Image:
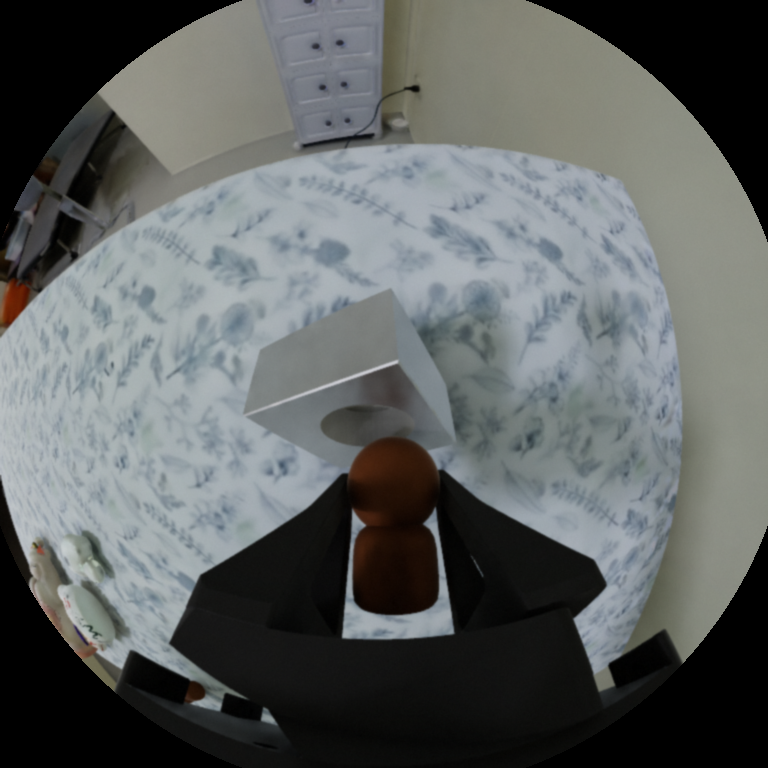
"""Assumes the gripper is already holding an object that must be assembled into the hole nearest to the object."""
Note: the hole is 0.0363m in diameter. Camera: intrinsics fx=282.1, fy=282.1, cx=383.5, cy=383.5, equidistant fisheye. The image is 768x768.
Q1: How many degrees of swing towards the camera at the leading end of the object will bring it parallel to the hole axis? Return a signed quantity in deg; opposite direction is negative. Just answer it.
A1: -8
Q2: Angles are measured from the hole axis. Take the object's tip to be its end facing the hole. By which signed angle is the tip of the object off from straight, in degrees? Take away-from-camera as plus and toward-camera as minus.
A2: -8°
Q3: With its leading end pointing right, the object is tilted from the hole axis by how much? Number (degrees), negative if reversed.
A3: +1
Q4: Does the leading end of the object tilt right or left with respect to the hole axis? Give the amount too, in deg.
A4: Right, 1°
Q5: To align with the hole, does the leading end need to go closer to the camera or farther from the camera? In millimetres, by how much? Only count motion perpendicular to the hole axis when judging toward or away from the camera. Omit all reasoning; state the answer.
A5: Closer, 7 mm
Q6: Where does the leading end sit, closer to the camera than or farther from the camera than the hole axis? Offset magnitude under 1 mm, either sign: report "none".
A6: Farther
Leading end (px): [392, 437]
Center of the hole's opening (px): [367, 428]
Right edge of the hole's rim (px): [414, 426]
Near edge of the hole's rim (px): [364, 404]
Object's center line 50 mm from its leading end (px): [395, 563]
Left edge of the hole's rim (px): [321, 429]
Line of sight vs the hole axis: 64°
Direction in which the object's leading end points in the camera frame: [-0.02, -0.89, 0.46]
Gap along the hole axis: 1 mm
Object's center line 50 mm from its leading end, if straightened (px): [399, 564]
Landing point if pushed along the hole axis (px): [392, 435]
